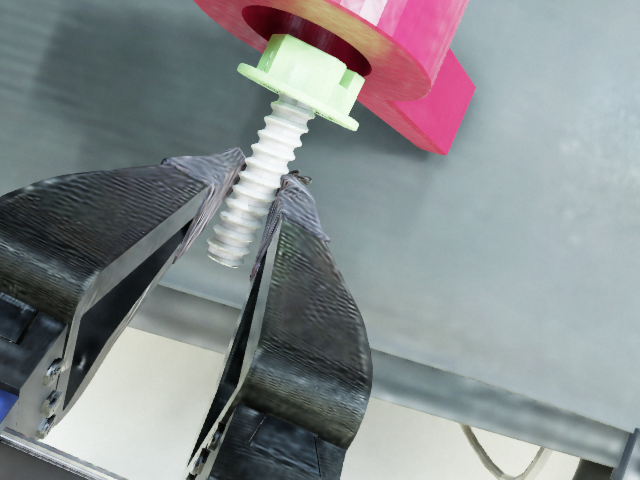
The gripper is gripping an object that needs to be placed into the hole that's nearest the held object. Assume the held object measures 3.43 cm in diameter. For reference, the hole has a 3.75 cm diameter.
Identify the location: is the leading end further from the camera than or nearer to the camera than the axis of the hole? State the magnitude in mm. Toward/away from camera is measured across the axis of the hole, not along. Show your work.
Leading end at (318, 55), hole at (306, 43)
Gap along the axis ≈ 3.2 mm
Pushed straight in, it lands at (323, 44)
Its miss has a component of 6.9 px nearer to the camera
Scale that way ≈ 1.07 px/mm
Offset = 6.9 / 1.07 = 6.4 mm
So: nearer, 6.4 mm
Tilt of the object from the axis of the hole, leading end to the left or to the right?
right
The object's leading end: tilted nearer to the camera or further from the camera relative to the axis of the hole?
nearer
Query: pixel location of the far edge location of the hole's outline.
(301, 60)
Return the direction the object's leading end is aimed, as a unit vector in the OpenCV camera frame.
[0.44, -0.88, -0.16]
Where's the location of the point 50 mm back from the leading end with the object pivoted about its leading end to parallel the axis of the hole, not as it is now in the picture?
(243, 234)
